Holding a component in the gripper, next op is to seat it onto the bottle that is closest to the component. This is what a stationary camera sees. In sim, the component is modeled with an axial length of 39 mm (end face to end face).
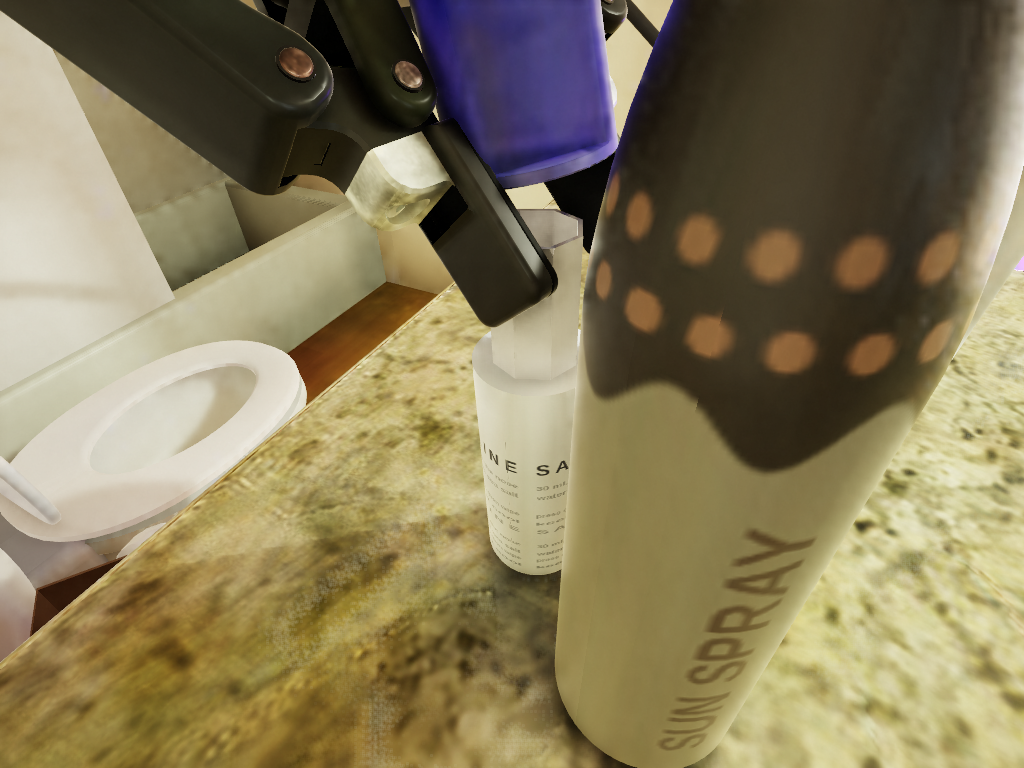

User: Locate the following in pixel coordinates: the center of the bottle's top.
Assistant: [534, 227]
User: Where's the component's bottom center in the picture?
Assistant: [535, 163]
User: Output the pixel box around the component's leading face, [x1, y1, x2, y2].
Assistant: [455, 138, 618, 192]
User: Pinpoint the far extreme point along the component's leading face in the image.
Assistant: [536, 146]
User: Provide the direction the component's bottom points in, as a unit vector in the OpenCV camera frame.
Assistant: [0.22, 0.81, 0.54]
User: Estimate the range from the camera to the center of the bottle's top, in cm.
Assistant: 13.0 cm
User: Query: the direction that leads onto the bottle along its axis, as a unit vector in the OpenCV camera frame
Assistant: [0.03, 0.77, 0.64]
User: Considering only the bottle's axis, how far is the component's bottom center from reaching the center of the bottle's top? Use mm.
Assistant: 14.4 mm
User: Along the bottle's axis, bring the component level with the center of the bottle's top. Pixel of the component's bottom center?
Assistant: [535, 228]
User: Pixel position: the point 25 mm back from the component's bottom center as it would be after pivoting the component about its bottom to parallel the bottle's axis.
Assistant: [534, 22]
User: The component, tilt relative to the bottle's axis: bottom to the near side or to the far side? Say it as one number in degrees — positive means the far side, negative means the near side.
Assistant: -5
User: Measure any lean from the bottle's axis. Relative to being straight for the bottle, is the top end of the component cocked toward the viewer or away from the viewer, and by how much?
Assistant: Away from the viewer, 5°
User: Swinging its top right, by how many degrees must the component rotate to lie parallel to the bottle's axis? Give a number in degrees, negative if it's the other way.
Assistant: 11
